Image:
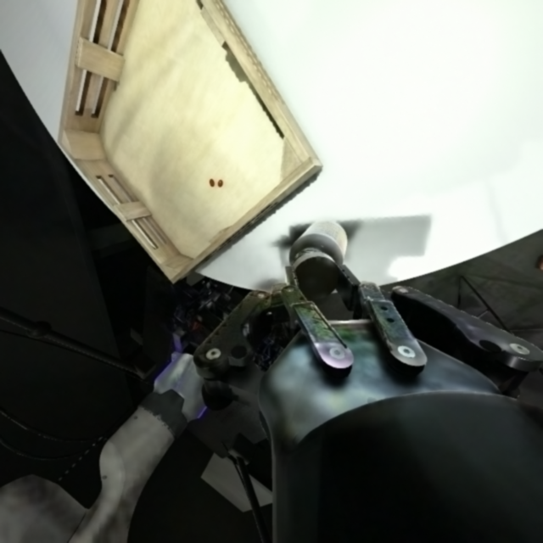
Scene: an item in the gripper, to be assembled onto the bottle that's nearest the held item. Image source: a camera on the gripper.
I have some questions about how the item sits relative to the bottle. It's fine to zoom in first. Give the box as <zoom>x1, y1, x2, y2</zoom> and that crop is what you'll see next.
<zoom>270, 230, 370, 330</zoom>
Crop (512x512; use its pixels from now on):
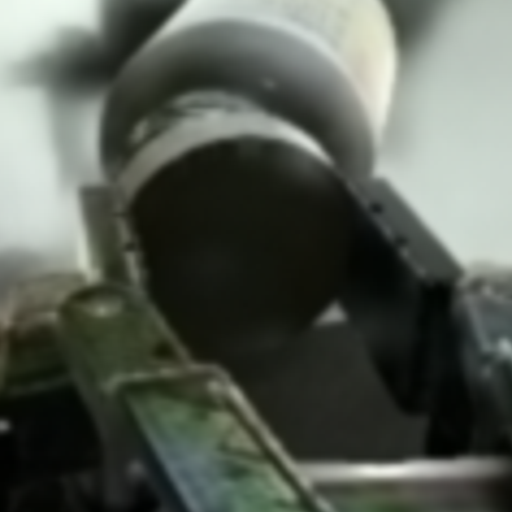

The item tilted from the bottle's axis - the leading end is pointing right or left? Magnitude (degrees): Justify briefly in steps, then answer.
Leading end at x=223, y=223
10 mm back along its center line: x=236, y=249
If it were straight, that would be at x=210, y=250
The difference has a component of 22.4 px right
At about 6.31 px/mm, that's 22.4 / 6.31 = 3.5 mm
Its rear end leans asin(3.5 / 10) = 20° that way, so its leading end points left
So: left, 20°

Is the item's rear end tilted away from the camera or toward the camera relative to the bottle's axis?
toward

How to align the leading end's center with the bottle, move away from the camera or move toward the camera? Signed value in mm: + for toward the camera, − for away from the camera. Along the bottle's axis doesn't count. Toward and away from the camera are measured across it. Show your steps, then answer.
Leading end at x=223, y=223, bottle at x=199, y=210
Gap along the axis ≈ 10.5 mm
Pushed straight on, it lands at x=236, y=197
Its miss has a component of 28.0 px toward the camera
Scale that way ≈ 4.9 px/mm
Offset = 28.0 / 4.9 = 5.7 mm
So: -5.7

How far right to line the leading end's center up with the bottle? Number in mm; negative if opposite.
-4.7

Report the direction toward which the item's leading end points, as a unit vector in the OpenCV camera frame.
[-0.01, -0.41, 0.91]

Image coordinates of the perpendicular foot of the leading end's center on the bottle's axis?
x=185, y=236
